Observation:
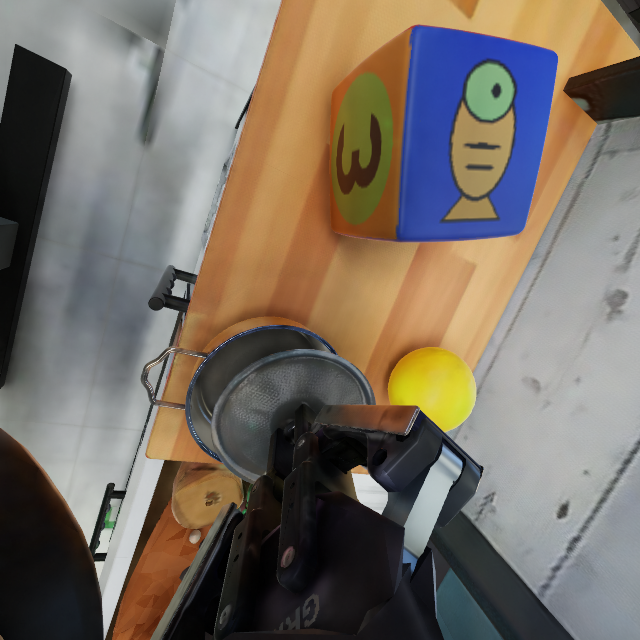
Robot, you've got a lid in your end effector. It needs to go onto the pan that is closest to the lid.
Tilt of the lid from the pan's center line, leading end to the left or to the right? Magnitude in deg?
8° right
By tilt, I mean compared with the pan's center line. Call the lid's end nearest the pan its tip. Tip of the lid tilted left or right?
Right
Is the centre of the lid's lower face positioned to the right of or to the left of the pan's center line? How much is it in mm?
8.5 mm right
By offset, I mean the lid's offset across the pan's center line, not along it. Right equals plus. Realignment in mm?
-8.5 mm
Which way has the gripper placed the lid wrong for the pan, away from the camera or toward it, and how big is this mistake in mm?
Away from the camera, 13.1 mm.
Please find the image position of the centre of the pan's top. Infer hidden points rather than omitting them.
(272,401)
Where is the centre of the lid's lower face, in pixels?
(297,422)
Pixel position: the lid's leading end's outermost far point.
(320,478)
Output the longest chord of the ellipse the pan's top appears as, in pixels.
168
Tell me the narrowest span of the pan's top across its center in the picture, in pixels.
137
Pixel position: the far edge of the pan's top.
(298,458)
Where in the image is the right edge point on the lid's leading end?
(372,392)
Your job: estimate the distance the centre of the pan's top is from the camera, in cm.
20.9 cm
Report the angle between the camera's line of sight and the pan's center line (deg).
34
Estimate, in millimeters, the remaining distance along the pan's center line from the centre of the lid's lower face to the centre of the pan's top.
11.5 mm
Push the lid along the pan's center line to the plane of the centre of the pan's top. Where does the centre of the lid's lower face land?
(292,411)
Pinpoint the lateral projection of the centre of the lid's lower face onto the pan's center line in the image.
(276,412)
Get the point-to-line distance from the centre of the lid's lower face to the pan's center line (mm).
15.6
